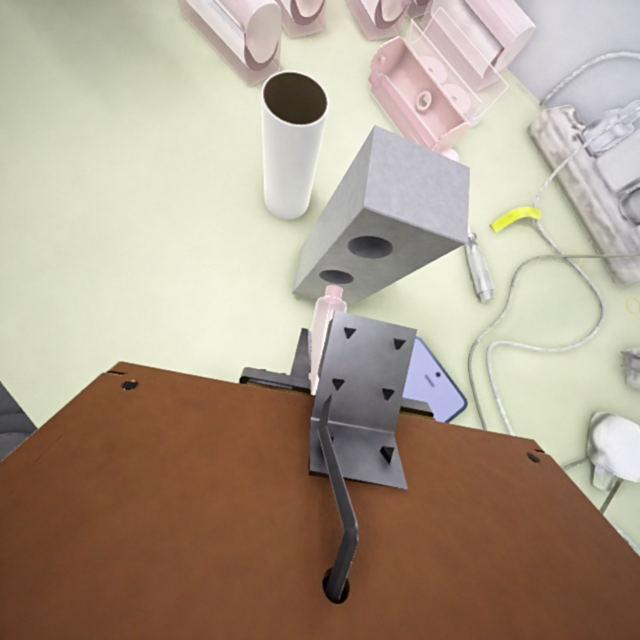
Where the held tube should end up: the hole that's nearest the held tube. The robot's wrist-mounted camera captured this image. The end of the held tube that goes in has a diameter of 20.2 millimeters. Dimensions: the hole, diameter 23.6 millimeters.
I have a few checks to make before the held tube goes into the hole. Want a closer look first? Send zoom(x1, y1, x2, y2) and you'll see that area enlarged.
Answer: zoom(270, 230, 400, 360)
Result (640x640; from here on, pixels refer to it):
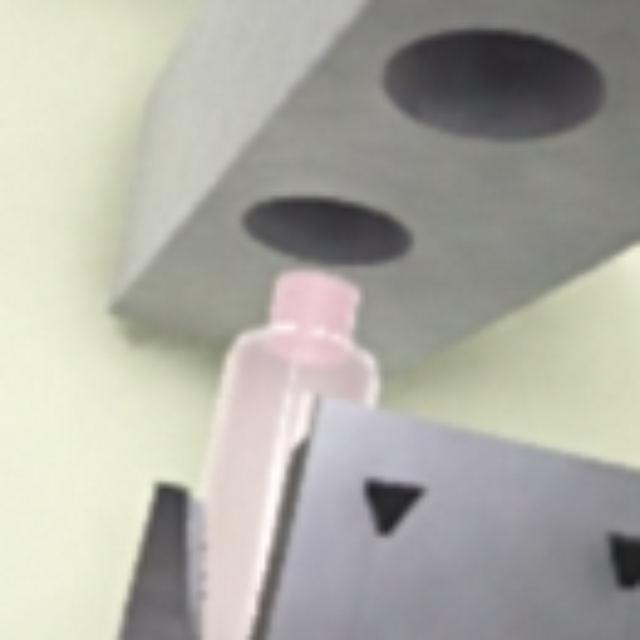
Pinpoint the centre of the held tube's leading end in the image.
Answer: (318, 286)
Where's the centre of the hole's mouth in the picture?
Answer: (327, 233)
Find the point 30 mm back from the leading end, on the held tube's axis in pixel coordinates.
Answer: (277, 504)
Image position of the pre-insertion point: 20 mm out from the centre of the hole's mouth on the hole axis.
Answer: (306, 371)
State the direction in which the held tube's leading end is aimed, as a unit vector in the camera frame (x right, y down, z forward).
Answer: [0.19, -0.96, 0.21]
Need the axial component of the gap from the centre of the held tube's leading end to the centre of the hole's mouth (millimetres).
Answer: 8.9 mm
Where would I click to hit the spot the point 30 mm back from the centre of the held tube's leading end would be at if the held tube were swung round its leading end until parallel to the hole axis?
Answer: (285, 504)
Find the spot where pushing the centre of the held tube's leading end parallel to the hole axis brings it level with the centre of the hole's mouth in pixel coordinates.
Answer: (327, 225)
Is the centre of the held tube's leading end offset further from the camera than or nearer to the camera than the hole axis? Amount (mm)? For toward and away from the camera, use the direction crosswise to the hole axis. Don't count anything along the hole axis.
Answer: nearer, 2.8 mm
